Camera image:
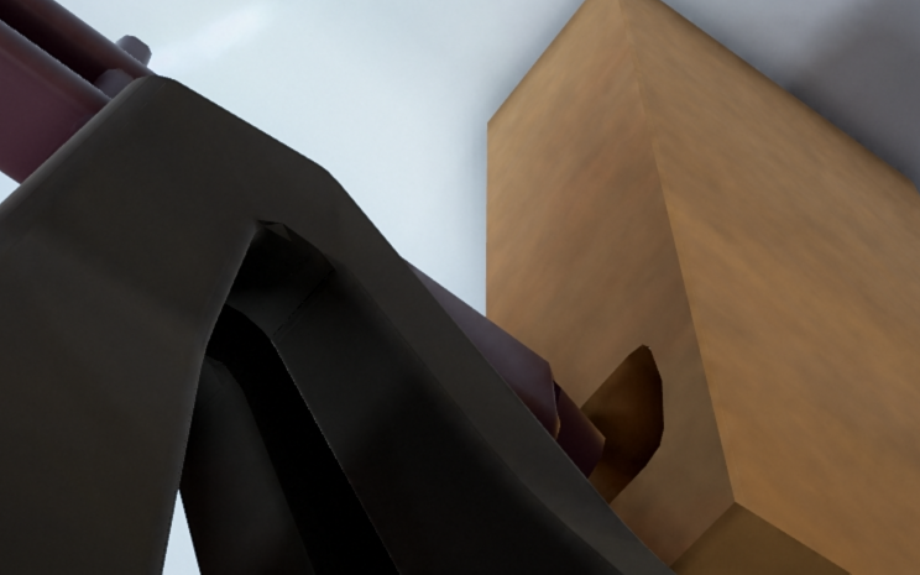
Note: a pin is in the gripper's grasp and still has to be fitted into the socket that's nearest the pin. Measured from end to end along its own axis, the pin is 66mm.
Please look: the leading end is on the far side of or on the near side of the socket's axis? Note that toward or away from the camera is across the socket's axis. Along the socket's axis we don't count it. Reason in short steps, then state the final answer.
Leading end at (576, 464), socket at (612, 433)
Gap along the axis ≈ 0.4 mm
Pushed straight in, it lands at (580, 467)
Its miss has a component of 10.1 px to the far side
Scale that way ≈ 6.15 px/mm
Offset = 10.1 / 6.15 = 1.6 mm
So: far side
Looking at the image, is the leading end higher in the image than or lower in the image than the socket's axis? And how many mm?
lower, 3.0 mm
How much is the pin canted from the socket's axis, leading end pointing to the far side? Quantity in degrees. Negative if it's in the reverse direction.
5
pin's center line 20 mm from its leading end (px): (342, 301)
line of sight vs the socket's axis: 66°
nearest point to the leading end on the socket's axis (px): (607, 431)
